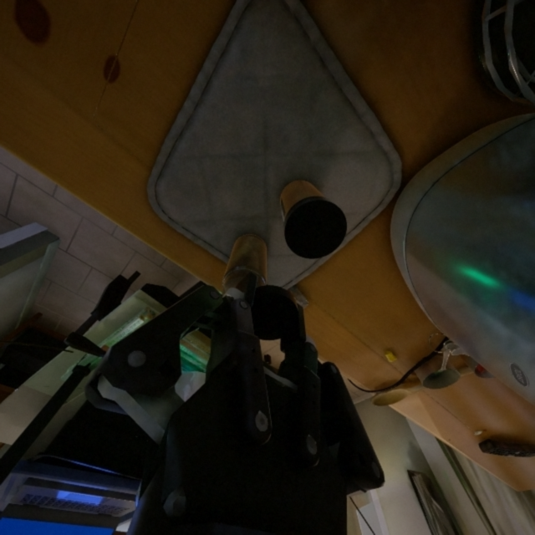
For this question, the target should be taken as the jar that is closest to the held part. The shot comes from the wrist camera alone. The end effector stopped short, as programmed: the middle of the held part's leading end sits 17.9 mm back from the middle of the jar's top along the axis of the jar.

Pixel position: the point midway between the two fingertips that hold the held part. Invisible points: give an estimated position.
(269, 296)
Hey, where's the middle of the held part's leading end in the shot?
(269, 309)
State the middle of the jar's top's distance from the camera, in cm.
17.5 cm
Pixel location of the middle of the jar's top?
(243, 294)
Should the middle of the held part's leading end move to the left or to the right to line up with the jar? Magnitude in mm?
Left, 21.8 mm
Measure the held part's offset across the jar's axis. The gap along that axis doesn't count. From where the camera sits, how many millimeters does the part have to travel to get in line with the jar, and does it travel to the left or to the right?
21.8 mm, to the left
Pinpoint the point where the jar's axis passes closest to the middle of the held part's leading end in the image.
(240, 309)
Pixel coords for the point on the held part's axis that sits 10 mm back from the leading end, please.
(269, 317)
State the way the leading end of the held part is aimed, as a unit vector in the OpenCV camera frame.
[-0.02, -0.42, 0.91]
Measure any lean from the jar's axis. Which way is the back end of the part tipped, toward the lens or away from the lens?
Toward the lens
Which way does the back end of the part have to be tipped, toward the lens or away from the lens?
Away from the lens
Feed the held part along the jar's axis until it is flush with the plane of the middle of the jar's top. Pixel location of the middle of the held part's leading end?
(268, 294)
